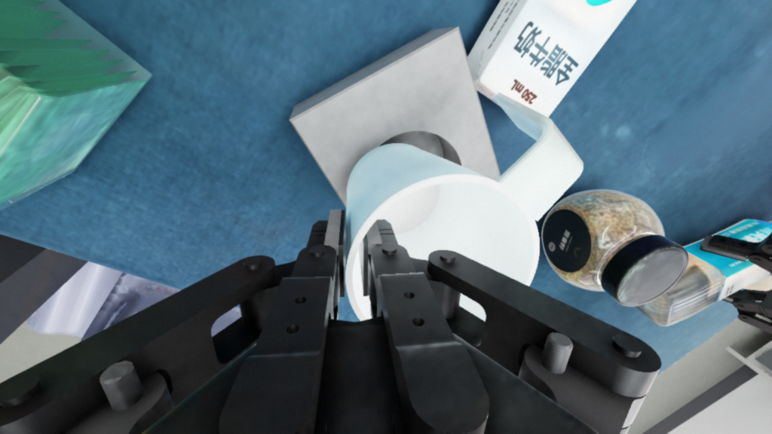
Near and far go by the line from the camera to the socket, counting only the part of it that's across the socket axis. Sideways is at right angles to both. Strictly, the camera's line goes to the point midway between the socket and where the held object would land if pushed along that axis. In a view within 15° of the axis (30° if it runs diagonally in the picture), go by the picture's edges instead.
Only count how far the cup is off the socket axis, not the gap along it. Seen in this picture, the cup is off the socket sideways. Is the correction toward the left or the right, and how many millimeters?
Toward the right, 13.6 mm

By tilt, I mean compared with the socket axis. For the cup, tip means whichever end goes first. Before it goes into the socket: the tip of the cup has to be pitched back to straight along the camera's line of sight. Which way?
Toward the lens

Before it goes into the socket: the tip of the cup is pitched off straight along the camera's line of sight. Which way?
Away from the lens
